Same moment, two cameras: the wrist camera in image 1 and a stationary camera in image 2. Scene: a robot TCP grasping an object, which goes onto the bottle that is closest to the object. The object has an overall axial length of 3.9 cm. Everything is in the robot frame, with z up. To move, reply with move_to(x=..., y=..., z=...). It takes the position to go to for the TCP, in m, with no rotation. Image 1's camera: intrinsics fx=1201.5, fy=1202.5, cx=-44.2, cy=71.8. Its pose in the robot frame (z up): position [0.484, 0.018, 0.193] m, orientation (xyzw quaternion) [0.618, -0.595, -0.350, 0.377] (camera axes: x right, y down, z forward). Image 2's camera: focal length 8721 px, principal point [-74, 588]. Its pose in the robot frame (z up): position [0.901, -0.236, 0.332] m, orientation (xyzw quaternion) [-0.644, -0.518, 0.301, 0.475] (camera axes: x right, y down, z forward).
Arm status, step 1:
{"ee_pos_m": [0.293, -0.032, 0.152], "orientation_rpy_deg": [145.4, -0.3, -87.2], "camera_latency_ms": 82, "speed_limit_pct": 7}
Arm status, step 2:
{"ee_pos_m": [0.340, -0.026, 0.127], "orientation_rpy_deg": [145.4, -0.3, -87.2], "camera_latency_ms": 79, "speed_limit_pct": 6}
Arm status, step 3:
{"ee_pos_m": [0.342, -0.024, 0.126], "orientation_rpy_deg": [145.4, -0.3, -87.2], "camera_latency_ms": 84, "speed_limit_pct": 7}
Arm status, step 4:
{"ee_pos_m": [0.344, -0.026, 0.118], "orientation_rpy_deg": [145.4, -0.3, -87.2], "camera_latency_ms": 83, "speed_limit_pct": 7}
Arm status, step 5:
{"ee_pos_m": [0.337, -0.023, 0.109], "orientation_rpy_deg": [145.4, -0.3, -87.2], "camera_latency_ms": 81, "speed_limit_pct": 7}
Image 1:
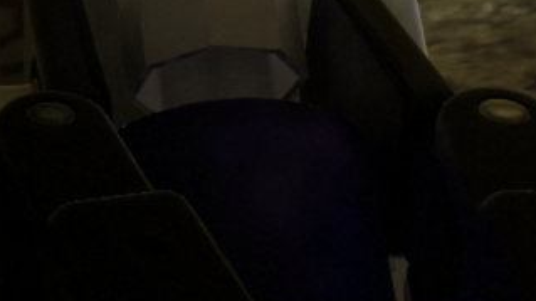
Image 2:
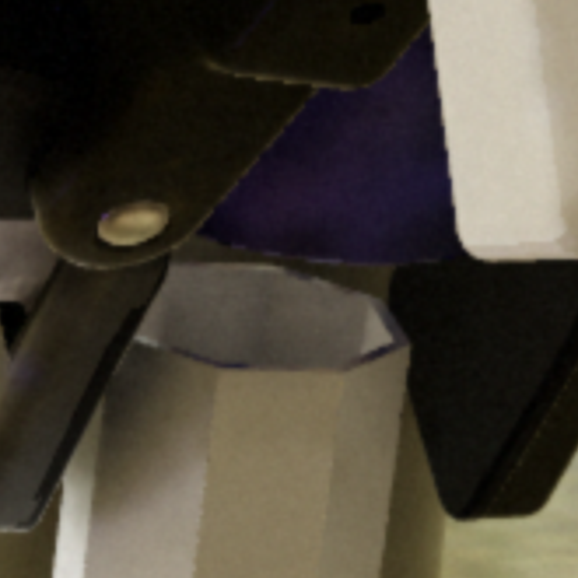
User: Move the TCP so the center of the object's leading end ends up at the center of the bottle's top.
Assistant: move_to(x=0.335, y=-0.024, z=0.097)
